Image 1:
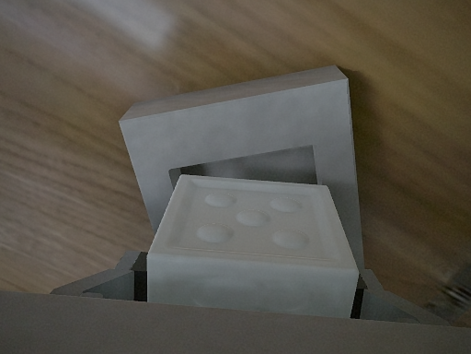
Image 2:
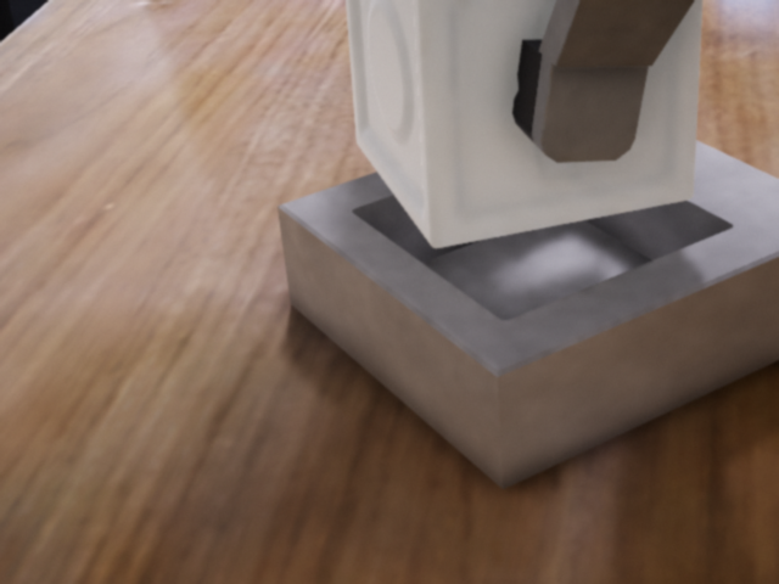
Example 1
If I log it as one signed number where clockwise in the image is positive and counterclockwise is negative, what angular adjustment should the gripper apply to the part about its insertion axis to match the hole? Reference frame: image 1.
-15°

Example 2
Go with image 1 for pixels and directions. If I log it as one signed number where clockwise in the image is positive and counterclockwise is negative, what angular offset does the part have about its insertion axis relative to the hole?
15°

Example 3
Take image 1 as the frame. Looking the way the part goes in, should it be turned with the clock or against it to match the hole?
Against it

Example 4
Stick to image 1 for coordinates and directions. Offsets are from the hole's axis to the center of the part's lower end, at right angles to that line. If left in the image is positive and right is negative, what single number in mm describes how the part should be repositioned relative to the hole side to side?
-2.5 mm

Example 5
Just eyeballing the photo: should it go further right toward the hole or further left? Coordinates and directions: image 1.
It should go further right.

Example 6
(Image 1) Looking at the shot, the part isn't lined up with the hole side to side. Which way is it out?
Left

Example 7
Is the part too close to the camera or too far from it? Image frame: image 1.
Too far

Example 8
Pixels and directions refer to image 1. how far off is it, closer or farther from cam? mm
farther, 3.1 mm

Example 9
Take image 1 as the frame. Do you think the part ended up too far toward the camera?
No

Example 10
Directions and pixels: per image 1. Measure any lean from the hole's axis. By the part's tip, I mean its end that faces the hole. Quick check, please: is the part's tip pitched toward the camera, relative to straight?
No

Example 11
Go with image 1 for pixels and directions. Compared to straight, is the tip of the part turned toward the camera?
No

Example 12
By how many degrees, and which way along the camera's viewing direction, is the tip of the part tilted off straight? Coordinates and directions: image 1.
2° away from the camera
